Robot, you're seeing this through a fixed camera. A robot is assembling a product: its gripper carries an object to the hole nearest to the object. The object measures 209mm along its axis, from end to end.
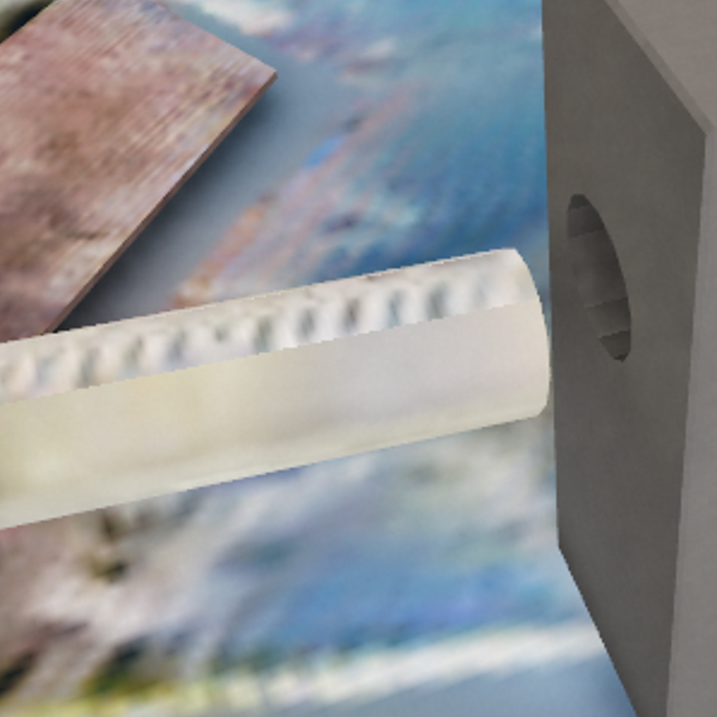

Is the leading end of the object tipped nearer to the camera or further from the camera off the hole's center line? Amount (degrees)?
further, 5 degrees
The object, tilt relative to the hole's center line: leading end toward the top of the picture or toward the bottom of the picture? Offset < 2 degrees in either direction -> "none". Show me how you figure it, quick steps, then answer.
Leading end at [523, 330]
50 mm back along its center line: [53, 424]
If it were straight, that would be at [64, 459]
The difference has a component of 36.7 px toward the top of the picture
At about 9.82 px/mm, that's 36.7 / 9.82 = 3.7 mm
Its tail end leans asin(3.7 / 50) = 4° that way, so its leading end points toward the bottom of the picture
=> down
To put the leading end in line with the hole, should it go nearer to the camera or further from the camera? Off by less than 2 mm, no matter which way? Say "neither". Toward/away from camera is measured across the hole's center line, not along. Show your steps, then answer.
Leading end at [523, 330], hole at [597, 277]
Gap along the axis ≈ 10.8 mm
Pushed straight in, it lands at [619, 304]
Its miss has a component of 13.2 px nearer to the camera
Scale that way ≈ 2.54 px/mm
Offset = 13.2 / 2.54 = 5.2 mm
=> further
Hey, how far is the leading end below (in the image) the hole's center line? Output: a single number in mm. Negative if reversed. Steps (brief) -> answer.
Leading end at [523, 330], hole at [597, 277]
Gap along the axis ≈ 10.8 mm
Pushed straight in, it lands at [619, 304]
Its miss has a component of 30.9 px toward the bottom of the picture
Scale that way ≈ 9.17 px/mm
Offset = 30.9 / 9.17 = 3.4 mm
=> 3.4
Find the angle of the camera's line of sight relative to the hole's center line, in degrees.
74 degrees
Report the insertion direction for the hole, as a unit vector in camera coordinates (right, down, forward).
[0.96, -0.26, 0.10]
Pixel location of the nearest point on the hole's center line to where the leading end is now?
[505, 303]
